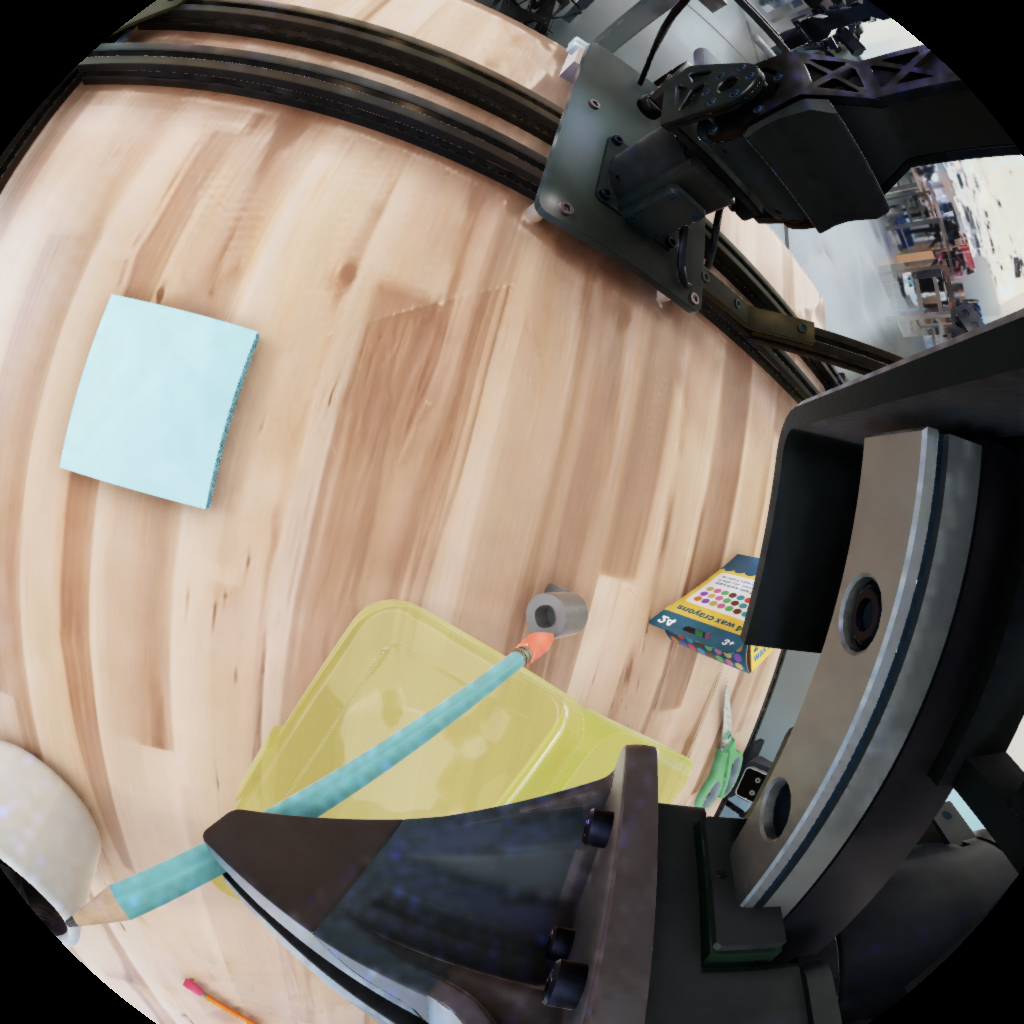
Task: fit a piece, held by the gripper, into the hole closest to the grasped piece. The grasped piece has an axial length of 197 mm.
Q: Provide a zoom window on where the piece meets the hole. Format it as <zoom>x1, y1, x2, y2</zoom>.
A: <zoom>490, 590, 600, 700</zoom>
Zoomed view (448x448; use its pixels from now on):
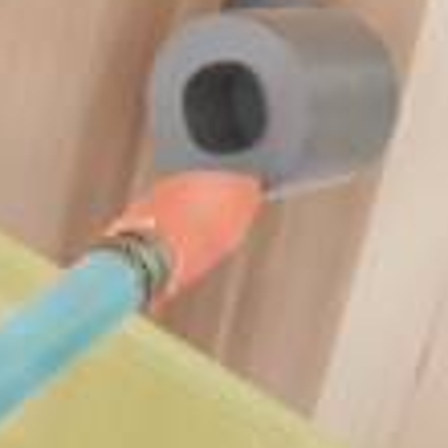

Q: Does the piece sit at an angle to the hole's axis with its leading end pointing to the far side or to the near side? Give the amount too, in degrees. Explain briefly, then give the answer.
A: Leading end at (226, 191)
30 mm back along its center line: (109, 284)
If it were straight, that would be at (61, 221)
The difference has a component of 31.7 px to the near side
At about 7.93 px/mm, that's 31.7 / 7.93 = 4.0 mm
Its rear end leans asin(4.0 / 30) = 8° that way, so its leading end points to the far side
So: Far side, 8 degrees

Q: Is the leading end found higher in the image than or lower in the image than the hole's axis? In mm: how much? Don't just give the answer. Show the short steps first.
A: Leading end at (226, 191), hole at (224, 108)
Gap along the axis ≈ 6.3 mm
Pushed straight in, it lands at (256, 185)
Its miss has a component of 81.1 px toward the bottom of the picture
Scale that way ≈ 8.48 px/mm
Offset = 81.1 / 8.48 = 9.6 mm
So: Lower, 9.6 mm

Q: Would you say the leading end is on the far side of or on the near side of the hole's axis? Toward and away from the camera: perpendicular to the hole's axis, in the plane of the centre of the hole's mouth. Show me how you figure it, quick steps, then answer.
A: Leading end at (226, 191), hole at (224, 108)
Gap along the axis ≈ 6.3 mm
Pushed straight in, it lands at (256, 185)
Its miss has a component of 20.1 px to the near side
Scale that way ≈ 7.19 px/mm
Offset = 20.1 / 7.19 = 2.8 mm
So: Near side

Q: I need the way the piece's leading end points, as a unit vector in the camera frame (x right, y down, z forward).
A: [0.45, -0.05, 0.89]

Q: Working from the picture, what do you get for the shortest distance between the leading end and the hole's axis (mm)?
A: 10.0 mm
